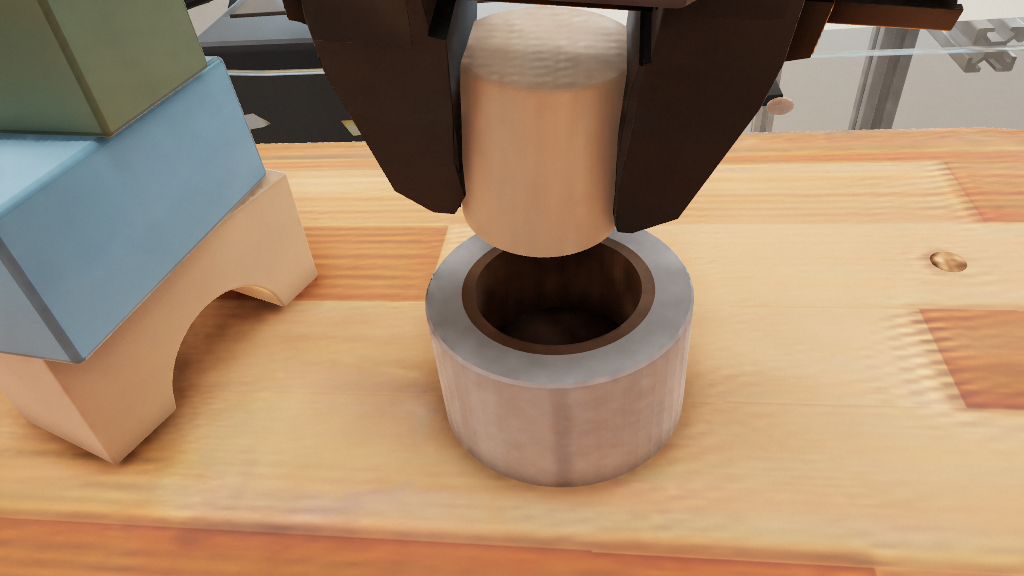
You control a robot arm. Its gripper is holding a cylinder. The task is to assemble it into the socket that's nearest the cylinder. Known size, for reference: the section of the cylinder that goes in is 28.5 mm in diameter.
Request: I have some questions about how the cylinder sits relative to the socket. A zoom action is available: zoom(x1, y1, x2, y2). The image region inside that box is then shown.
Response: zoom(240, 0, 780, 540)
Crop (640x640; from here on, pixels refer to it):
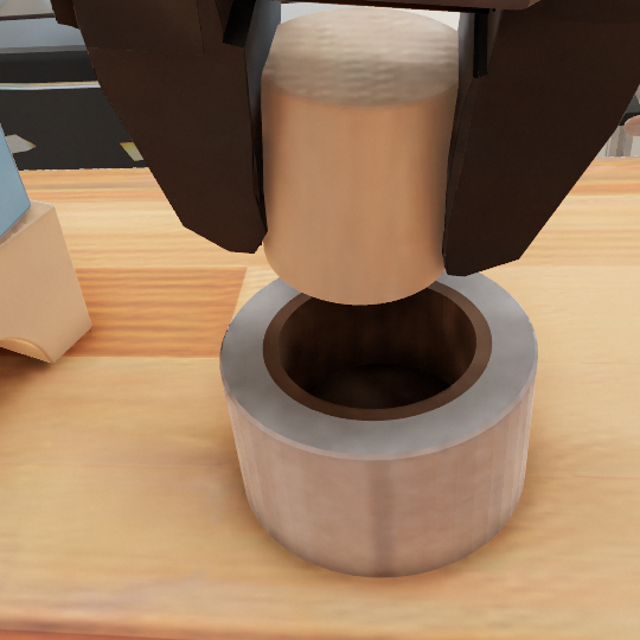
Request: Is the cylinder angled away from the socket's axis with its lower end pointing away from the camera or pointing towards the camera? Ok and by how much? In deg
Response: away, 4°
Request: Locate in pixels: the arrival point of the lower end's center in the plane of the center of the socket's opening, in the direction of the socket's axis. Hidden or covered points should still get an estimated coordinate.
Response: [361, 305]
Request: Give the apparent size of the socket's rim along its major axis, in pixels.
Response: 199 px
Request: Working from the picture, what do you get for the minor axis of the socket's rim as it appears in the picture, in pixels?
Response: 128 px
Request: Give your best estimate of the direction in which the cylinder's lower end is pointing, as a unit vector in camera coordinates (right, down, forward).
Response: [0.01, 0.72, 0.69]
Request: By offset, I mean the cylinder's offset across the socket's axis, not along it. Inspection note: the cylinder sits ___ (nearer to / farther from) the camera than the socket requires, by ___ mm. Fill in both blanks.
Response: Farther from, 8 mm
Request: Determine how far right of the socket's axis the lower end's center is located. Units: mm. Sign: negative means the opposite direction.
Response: -2
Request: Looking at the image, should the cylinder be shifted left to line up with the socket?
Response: No
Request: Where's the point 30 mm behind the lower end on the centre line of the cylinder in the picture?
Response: [362, 54]
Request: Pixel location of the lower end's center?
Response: [357, 244]
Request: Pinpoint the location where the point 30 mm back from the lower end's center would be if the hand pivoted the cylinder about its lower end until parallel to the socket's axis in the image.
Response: [345, 48]
